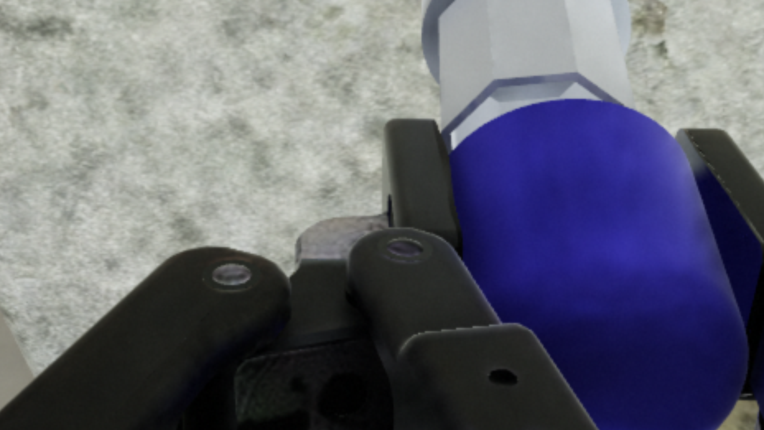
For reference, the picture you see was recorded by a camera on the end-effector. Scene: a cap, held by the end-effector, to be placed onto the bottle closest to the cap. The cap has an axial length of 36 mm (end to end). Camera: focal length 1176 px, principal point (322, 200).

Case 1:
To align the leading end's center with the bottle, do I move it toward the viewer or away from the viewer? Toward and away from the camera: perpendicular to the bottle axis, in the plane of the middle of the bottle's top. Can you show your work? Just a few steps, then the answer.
Leading end at (559, 206), bottle at (538, 155)
Gap along the axis ≈ 15.4 mm
Pushed straight on, it lands at (549, 139)
Its miss has a component of 13.6 px toward the viewer
Scale that way ≈ 5.35 px/mm
Offset = 13.6 / 5.35 = 2.5 mm
=> Away

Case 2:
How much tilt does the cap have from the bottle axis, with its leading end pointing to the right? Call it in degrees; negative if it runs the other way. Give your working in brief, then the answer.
Leading end at (559, 206)
30 mm back along its center line: (593, 370)
If it were straight, that would be at (583, 370)
The difference has a component of 10.3 px to the right
At about 8.66 px/mm, that's 10.3 / 8.66 = 1.2 mm
Its rear end leans asin(1.2 / 30) = 2° that way, so its leading end points to the left
=> -2
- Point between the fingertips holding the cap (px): (544, 184)
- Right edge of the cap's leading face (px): (693, 185)
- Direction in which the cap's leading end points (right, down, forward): [0.02, -0.64, 0.77]
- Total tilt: 2°
